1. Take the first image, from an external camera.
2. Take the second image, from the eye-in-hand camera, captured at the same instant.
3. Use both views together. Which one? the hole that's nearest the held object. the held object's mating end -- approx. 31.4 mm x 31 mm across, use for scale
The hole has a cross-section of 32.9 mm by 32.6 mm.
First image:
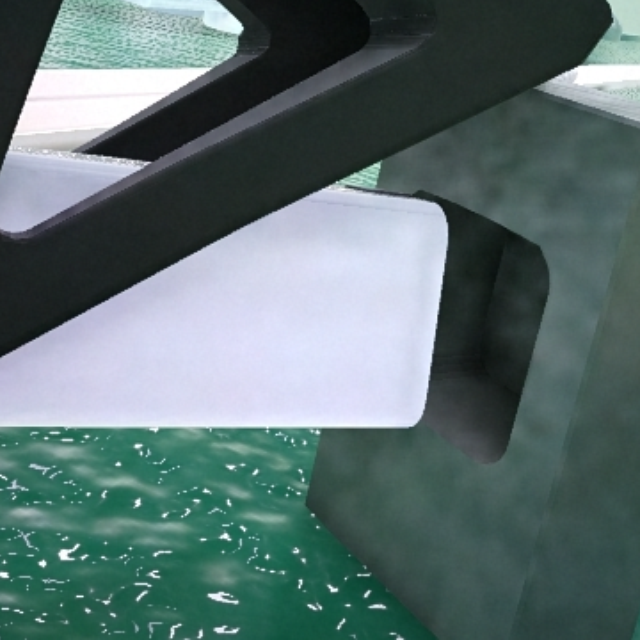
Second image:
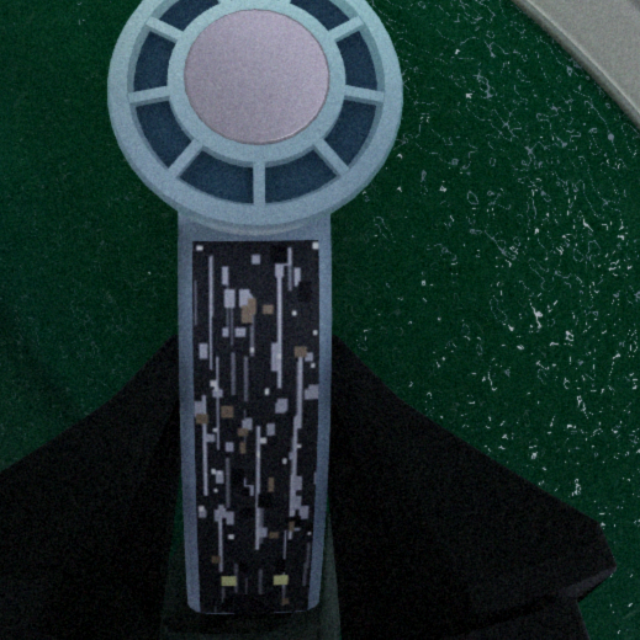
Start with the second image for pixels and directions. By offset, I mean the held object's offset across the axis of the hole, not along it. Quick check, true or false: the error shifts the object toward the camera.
True
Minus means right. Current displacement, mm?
-6.0 mm
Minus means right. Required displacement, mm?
6.0 mm
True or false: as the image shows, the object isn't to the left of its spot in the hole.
True
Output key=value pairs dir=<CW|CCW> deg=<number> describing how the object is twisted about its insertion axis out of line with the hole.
dir=CCW deg=11
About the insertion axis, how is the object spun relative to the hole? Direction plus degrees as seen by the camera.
CCW 11°
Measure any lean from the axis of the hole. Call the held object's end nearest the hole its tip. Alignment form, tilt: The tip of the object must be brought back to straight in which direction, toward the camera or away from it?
The tip must be brought back 4° toward the camera.
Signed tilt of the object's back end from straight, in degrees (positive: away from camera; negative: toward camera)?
-4°
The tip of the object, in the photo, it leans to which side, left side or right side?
left
